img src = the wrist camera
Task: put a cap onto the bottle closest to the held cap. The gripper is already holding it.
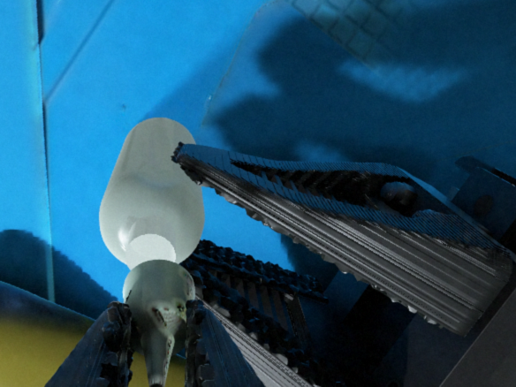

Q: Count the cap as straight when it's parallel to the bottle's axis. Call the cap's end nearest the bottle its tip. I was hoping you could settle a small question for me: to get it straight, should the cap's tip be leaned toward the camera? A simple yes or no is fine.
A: No
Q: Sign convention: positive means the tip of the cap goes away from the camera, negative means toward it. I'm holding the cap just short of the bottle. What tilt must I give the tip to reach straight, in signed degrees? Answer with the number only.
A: 8
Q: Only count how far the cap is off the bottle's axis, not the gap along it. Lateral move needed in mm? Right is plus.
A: -2.4 mm
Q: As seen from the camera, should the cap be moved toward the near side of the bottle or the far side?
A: near
